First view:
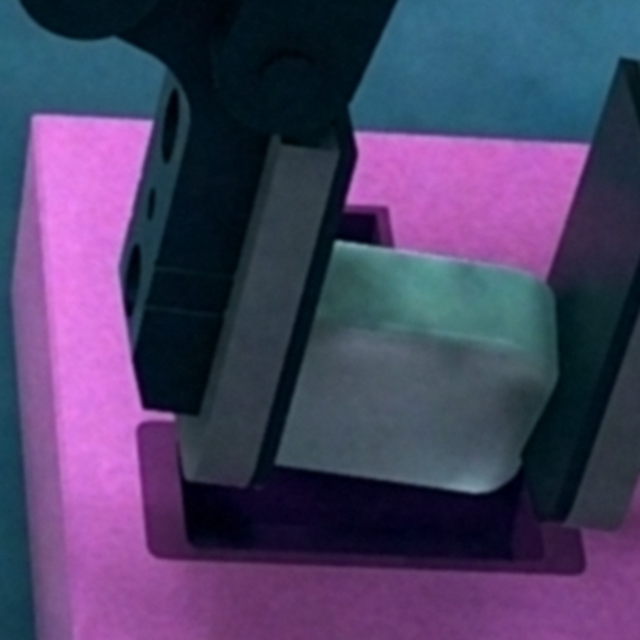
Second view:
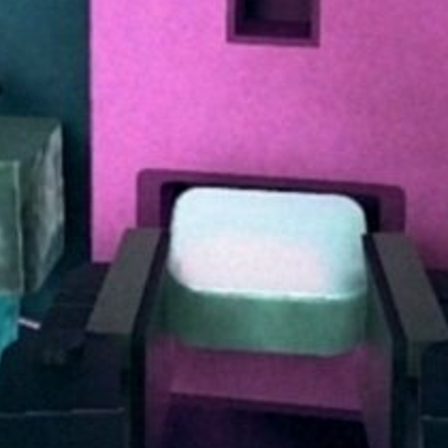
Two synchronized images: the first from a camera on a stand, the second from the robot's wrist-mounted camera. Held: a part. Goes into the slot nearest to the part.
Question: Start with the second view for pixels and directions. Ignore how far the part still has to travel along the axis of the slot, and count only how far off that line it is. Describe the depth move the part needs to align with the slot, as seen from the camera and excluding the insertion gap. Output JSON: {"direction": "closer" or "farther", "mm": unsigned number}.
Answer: {"direction": "farther", "mm": 4.4}
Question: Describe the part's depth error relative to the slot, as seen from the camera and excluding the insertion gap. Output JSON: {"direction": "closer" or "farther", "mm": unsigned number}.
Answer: {"direction": "closer", "mm": 4.4}
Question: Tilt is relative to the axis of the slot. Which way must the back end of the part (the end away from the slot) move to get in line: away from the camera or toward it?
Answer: Toward it
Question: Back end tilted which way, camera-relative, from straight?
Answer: Away from the camera.
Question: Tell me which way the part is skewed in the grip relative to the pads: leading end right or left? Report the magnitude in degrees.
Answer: right, 0.9°
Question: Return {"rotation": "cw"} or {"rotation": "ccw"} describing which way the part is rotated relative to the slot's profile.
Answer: {"rotation": "cw"}
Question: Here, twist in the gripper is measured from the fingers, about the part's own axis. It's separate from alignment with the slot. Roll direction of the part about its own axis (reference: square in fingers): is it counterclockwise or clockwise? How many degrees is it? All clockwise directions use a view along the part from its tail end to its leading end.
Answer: clockwise, 1.8°
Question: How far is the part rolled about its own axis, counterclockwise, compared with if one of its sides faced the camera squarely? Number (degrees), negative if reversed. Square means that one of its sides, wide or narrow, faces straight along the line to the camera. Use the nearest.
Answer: -1.5
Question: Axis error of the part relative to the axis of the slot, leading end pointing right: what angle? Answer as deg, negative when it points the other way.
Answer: -8.0
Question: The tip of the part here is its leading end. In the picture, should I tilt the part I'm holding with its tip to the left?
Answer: No
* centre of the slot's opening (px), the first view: (360, 497)
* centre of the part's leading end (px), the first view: (364, 435)
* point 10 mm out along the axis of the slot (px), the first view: (375, 413)
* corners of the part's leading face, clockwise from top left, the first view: (226, 373), (499, 413), (502, 497), (226, 458)
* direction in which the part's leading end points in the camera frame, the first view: [-0.27, 0.55, 0.79]
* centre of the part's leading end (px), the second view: (268, 219)
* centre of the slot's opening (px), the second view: (267, 237)
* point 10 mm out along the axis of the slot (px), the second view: (260, 267)
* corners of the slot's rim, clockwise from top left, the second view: (160, 179), (381, 195), (376, 295), (159, 277)
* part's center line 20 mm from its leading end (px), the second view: (265, 313)
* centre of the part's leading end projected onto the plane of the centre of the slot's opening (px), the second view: (270, 209)
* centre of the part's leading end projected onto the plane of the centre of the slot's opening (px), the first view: (359, 465)
